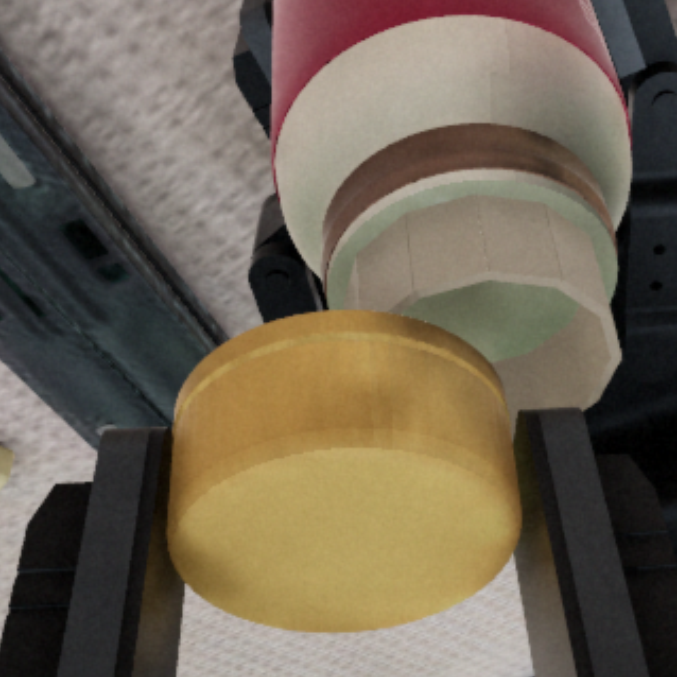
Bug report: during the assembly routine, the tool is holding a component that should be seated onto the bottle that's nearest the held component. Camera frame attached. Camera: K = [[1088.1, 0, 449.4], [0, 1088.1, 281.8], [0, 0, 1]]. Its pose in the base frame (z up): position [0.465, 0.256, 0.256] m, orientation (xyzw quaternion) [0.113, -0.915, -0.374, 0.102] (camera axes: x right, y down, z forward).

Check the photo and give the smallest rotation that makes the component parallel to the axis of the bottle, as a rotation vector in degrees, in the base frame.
[0, 0, 0]

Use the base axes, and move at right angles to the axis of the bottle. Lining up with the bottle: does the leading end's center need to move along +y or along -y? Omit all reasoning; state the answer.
-y

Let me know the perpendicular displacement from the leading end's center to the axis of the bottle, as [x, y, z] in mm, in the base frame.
[-16.4, -7.6, 0.0]

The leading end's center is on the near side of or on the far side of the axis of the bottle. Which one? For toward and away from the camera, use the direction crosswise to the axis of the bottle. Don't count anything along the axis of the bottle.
Far side

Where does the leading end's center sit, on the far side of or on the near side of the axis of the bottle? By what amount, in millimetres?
2 mm to the far side

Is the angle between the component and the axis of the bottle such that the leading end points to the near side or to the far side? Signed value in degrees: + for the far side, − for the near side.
0

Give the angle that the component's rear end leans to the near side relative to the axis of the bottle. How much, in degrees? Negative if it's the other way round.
0
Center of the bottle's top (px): x=486, y=368
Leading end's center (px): x=343, y=421
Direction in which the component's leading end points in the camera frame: [-0.09, -0.71, 0.70]
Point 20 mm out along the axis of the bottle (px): x=508, y=506
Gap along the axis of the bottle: 4 mm
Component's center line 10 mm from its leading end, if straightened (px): x=346, y=490
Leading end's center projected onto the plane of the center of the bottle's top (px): x=342, y=393
